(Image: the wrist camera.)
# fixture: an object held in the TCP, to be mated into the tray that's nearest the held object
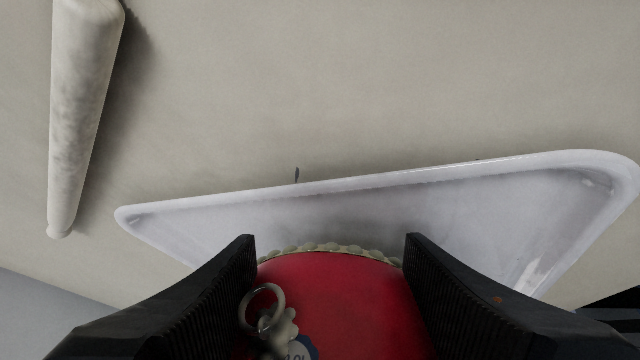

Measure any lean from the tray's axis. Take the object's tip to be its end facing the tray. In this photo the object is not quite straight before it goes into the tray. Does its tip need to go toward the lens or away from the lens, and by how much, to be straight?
Toward the lens, 9°
